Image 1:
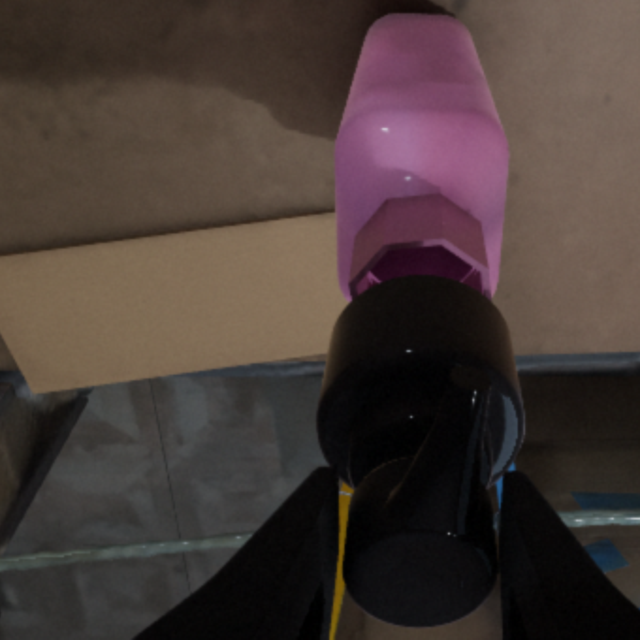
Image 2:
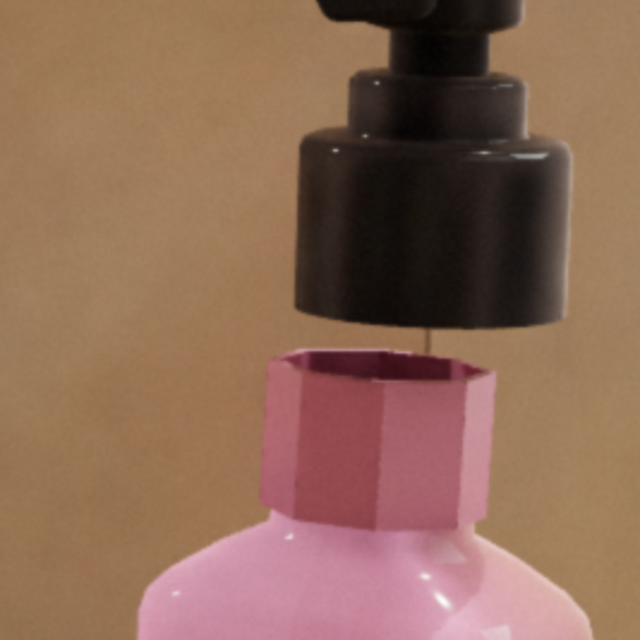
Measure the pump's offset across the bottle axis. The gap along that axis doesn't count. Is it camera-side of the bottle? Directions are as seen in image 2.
Yes.
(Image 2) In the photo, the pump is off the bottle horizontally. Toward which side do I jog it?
The left side
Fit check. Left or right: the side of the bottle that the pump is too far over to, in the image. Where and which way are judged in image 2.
Right
